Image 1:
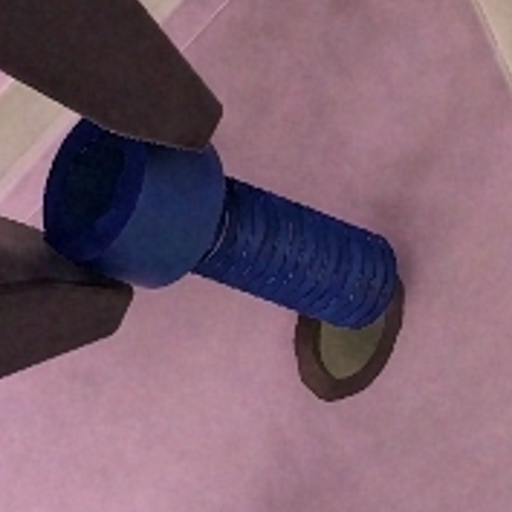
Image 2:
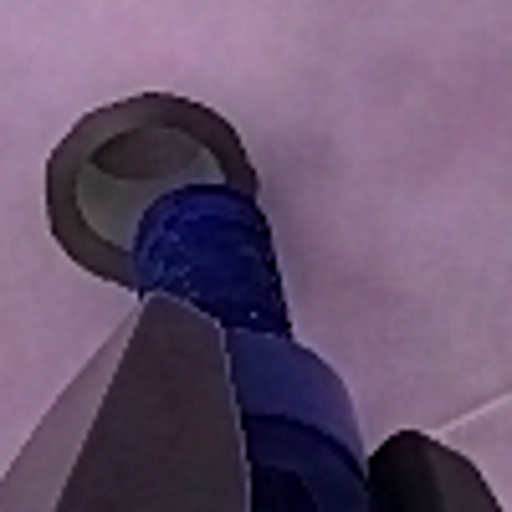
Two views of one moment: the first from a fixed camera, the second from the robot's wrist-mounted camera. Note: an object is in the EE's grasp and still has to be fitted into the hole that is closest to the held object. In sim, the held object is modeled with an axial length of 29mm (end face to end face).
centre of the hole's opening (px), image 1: x=347, y=325
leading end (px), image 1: x=362, y=282
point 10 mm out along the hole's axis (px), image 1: x=256, y=295
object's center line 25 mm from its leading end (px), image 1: x=126, y=199
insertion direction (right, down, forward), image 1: [0.74, 0.27, 0.62]
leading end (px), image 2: x=201, y=239
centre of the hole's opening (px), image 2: x=150, y=193
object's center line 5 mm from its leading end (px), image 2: x=207, y=282
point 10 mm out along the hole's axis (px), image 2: x=159, y=279
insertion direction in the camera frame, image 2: [-0.07, -0.33, 0.94]
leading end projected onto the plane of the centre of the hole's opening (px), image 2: x=200, y=231
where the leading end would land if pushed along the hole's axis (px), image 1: x=371, y=285

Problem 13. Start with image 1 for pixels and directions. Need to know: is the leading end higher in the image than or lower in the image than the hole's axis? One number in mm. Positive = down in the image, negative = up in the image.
-3.8

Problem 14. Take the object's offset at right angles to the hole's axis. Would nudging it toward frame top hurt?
Yes

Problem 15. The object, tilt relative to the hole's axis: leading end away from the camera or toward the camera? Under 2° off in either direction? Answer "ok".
ok

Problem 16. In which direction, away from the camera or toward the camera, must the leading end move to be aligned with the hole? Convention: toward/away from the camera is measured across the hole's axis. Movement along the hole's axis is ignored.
away

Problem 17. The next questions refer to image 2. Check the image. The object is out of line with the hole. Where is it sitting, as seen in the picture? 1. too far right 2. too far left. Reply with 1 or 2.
1
